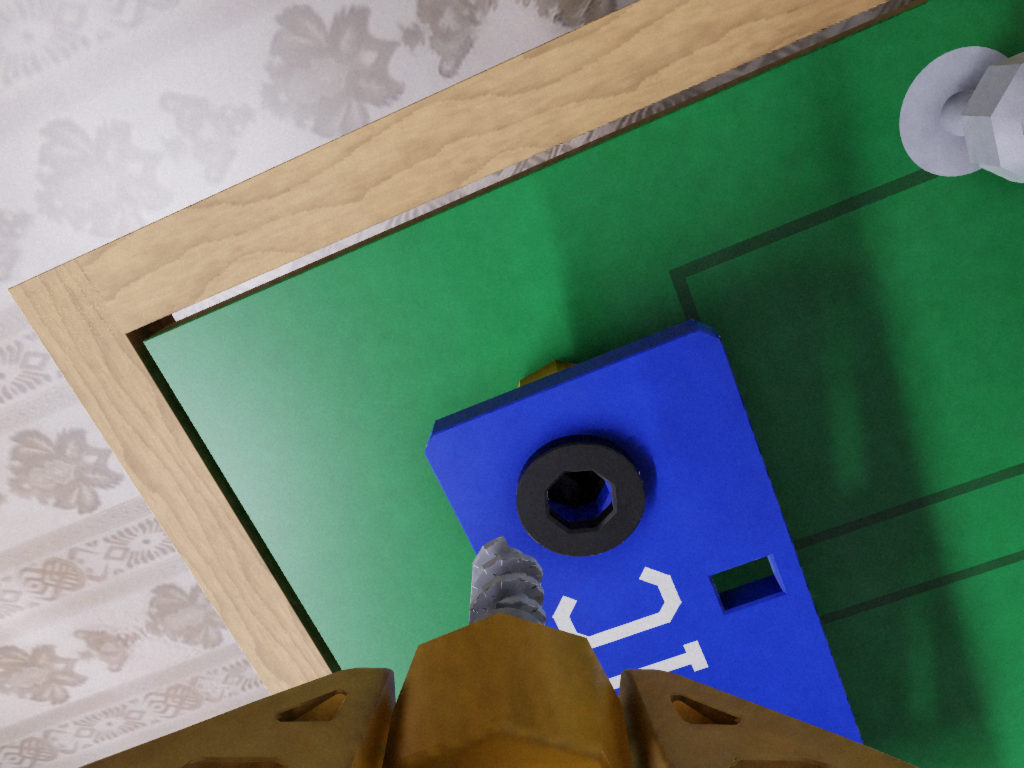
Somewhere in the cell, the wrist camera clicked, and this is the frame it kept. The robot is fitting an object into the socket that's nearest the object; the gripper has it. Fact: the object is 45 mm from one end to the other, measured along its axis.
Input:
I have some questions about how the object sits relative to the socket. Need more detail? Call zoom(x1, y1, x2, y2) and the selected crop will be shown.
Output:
zoom(250, 298, 720, 768)
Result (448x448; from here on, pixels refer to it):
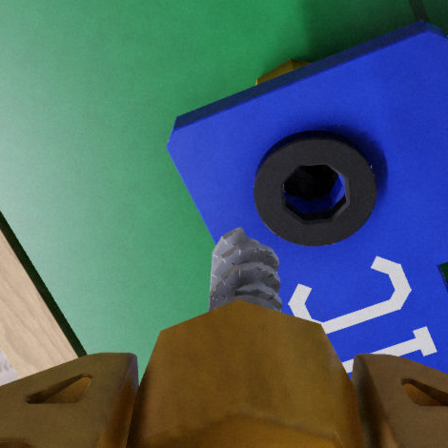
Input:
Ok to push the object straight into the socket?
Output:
Not yet. Move the object 12.7 mm right and 6.7 mm away from the camera. Then guide it straight in.
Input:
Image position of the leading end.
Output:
(244,252)
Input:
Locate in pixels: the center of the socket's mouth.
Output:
(315,194)
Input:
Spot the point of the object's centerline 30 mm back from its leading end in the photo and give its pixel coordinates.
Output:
(244,398)
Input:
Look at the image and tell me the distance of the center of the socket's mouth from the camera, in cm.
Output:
14.7 cm
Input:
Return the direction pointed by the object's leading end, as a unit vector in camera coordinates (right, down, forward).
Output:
[0.00, -0.35, 0.94]
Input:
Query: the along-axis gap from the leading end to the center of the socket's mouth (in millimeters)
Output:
29.2 mm
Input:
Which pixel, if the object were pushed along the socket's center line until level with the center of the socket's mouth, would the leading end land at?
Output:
(247,167)
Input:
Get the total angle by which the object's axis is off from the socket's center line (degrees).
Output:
1°
